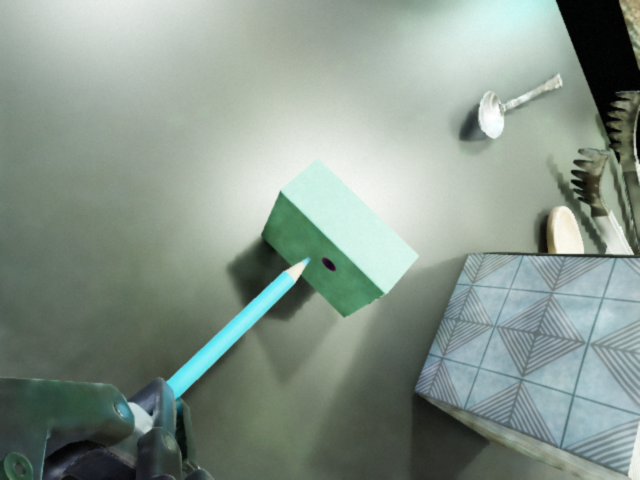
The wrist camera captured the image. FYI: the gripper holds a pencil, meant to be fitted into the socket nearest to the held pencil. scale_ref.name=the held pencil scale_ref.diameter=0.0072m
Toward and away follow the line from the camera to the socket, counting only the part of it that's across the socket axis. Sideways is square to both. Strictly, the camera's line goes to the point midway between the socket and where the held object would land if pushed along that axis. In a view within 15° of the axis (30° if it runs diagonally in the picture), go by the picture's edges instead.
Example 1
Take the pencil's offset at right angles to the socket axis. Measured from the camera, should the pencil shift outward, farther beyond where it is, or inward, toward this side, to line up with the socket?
Outward
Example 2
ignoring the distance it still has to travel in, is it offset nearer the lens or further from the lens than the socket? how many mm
nearer the lens, 2.3 mm
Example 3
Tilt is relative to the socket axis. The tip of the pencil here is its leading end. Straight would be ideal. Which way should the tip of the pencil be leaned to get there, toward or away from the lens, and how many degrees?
Toward the lens, 3°
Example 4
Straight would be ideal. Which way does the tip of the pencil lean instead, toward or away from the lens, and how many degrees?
Away from the lens, 3°
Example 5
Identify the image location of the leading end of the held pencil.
[309, 257]
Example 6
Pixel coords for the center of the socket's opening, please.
[328, 264]
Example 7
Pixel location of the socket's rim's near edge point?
[331, 261]
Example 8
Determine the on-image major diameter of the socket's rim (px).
17
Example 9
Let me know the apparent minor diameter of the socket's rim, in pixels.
7
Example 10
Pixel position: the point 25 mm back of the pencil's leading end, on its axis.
[272, 293]
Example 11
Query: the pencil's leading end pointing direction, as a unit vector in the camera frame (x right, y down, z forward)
[0.63, -0.60, 0.49]
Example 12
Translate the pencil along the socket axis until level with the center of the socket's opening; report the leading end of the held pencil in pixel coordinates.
[317, 250]
